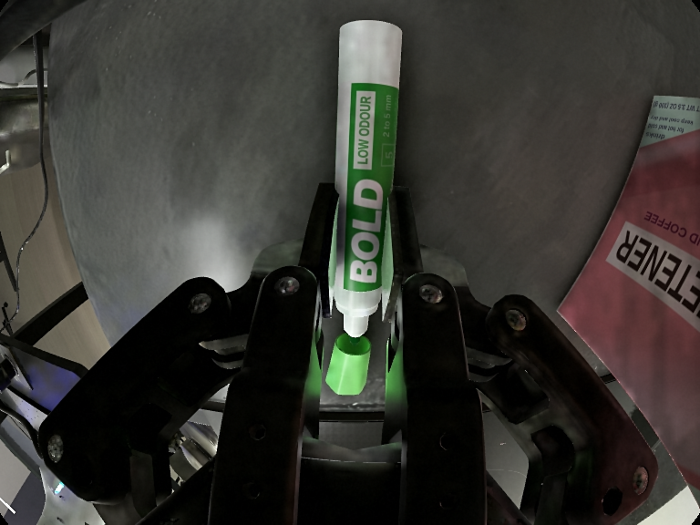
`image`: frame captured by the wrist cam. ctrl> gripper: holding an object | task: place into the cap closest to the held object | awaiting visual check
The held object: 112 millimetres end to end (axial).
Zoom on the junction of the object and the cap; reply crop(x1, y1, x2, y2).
crop(290, 280, 410, 400)
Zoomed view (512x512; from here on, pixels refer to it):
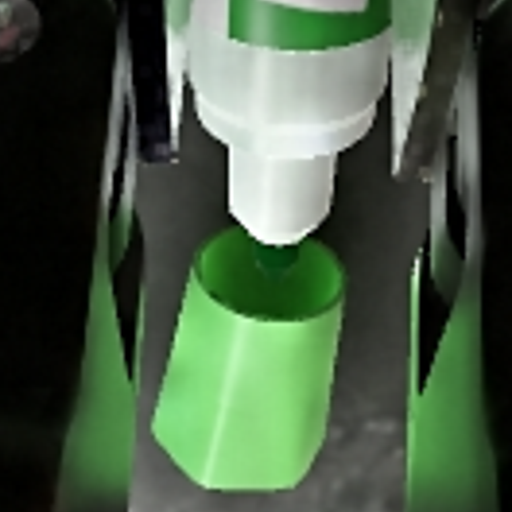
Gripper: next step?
Swing the object's rear end 6 deg to the right, pivoting on its leading end. Shift the object 3.4 mm further from the camera. Then guide it straight in.
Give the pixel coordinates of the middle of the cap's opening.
[270, 270]
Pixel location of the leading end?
[274, 277]
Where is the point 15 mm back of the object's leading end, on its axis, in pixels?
[282, 147]
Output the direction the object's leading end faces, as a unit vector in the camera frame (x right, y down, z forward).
[-0.04, 0.91, 0.42]
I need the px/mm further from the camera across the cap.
6.4
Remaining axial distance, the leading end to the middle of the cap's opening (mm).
2.1 mm
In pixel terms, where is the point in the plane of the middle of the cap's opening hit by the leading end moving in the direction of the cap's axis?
[271, 293]
